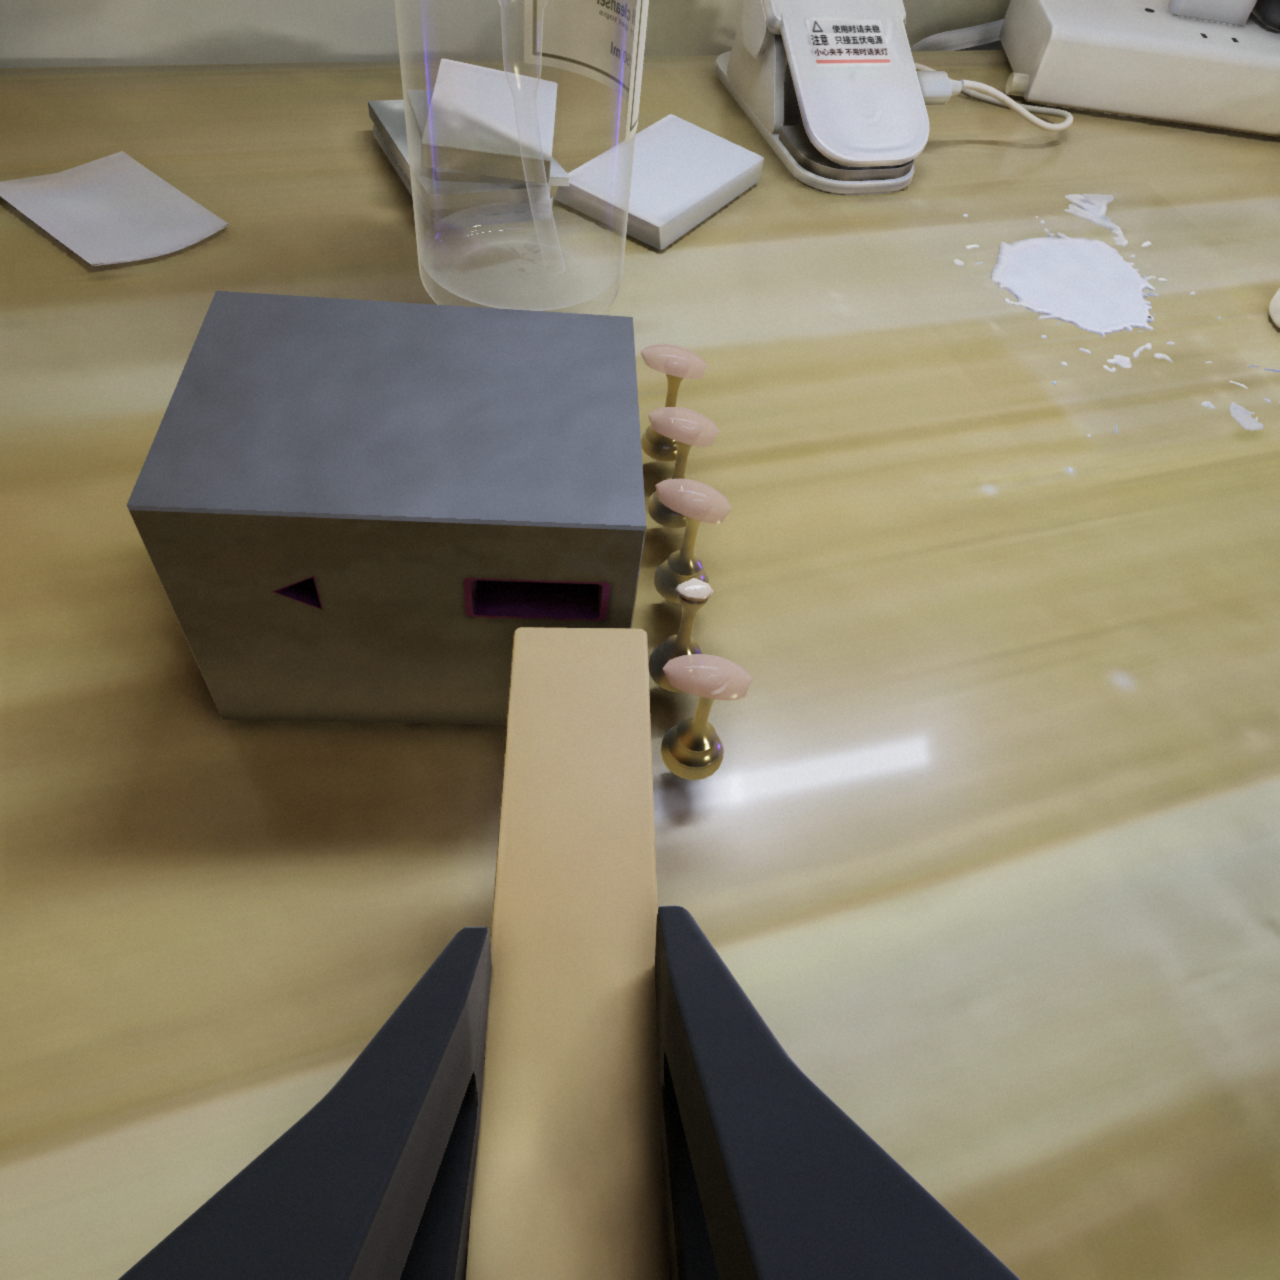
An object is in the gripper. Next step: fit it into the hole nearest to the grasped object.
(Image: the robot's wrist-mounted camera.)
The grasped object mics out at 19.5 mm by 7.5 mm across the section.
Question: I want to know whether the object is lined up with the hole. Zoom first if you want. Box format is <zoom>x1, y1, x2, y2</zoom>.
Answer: <zoom>340, 500, 1030, 1190</zoom>
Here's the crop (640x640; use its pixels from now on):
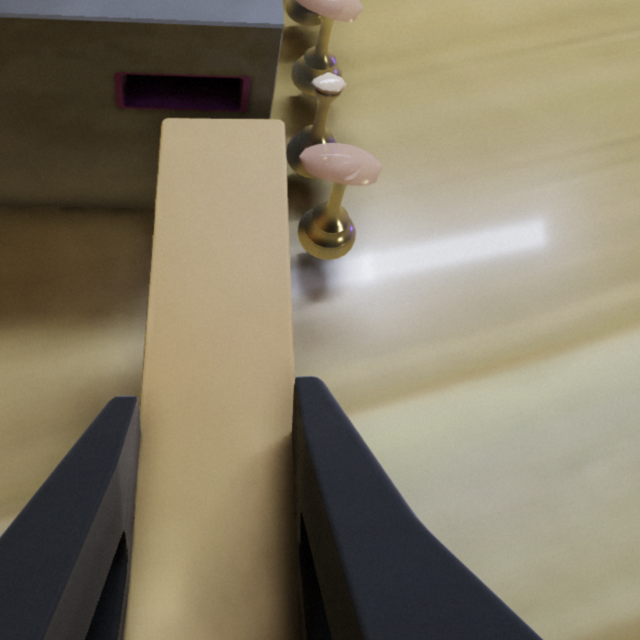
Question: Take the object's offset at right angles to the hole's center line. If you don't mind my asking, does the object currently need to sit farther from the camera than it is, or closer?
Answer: farther
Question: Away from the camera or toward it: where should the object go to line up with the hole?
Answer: Away from it
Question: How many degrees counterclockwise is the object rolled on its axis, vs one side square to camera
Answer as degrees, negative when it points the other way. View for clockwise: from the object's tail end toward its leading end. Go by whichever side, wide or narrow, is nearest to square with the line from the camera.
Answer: 1
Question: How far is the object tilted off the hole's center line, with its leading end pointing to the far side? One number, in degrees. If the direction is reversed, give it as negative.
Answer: 1
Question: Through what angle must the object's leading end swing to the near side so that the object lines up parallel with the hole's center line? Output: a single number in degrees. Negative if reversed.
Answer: 1
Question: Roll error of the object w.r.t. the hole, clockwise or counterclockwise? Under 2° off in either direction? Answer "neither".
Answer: counterclockwise
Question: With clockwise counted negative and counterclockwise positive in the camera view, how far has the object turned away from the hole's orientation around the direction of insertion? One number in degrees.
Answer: +3°
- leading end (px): (223, 131)
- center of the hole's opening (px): (182, 92)
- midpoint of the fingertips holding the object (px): (216, 423)
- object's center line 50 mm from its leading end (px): (217, 442)
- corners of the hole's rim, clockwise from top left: (121, 74), (243, 78), (240, 110), (123, 106)
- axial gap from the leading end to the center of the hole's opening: 0.0118 m
